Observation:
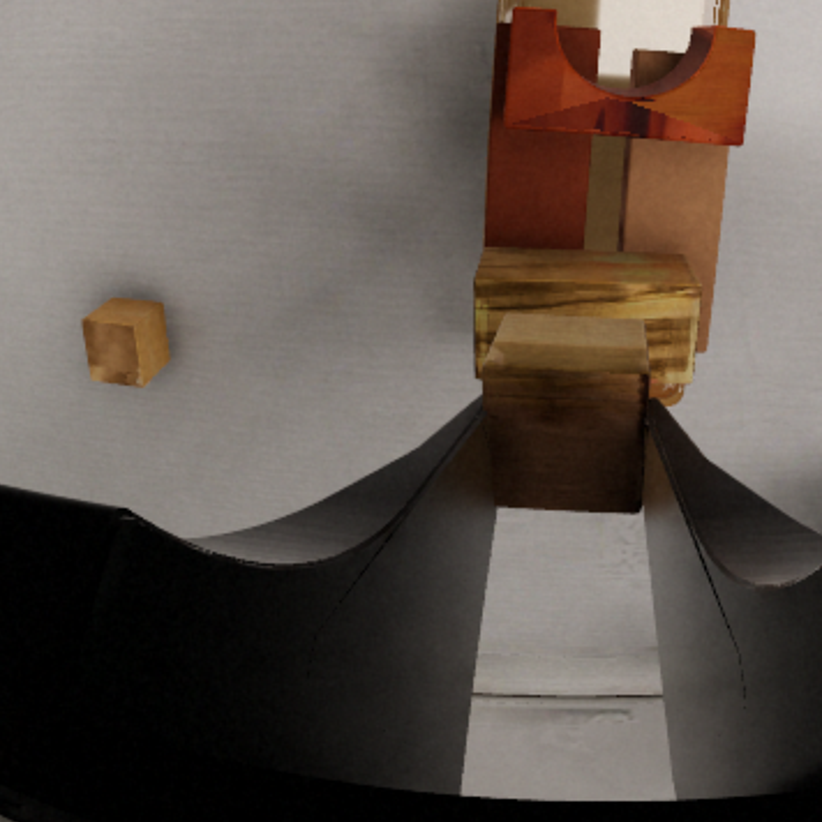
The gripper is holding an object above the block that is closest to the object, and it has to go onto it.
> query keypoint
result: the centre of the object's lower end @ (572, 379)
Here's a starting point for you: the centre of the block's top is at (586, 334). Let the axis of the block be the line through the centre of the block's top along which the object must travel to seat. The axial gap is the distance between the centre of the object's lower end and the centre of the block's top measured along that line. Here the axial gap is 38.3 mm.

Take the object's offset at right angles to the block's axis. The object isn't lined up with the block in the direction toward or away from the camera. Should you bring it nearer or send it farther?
Farther
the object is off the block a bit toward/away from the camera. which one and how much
toward, 6.1 mm
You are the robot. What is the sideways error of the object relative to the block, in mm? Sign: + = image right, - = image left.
-4.4 mm
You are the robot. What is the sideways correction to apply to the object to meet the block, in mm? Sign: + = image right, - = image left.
+4.4 mm
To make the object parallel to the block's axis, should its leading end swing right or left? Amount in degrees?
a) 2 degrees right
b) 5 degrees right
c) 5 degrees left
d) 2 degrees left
c
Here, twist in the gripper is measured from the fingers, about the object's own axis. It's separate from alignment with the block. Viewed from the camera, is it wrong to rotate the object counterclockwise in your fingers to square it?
No
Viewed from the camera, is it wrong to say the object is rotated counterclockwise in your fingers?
Yes
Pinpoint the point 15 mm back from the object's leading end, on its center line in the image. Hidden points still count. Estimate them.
(568, 410)
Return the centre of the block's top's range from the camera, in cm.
19.9 cm
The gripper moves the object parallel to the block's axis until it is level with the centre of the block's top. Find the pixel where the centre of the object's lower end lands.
(568, 314)
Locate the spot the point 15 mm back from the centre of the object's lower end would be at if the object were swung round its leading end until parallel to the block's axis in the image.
(575, 414)
